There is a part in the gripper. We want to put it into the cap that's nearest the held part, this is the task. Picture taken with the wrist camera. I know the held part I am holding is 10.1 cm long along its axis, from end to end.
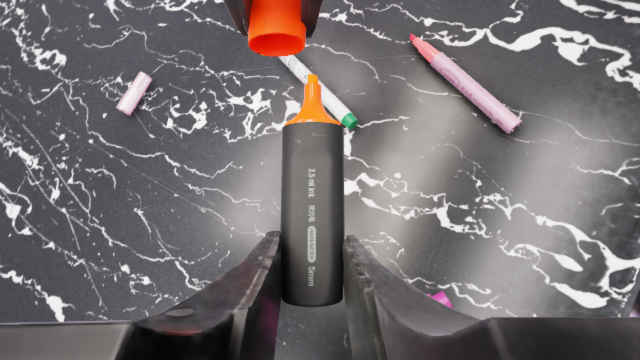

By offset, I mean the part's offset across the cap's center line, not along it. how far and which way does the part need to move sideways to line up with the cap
17.1 mm left
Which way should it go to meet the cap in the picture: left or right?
Left
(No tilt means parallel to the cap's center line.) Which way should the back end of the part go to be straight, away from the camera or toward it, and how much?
Toward the camera, 4 degrees.
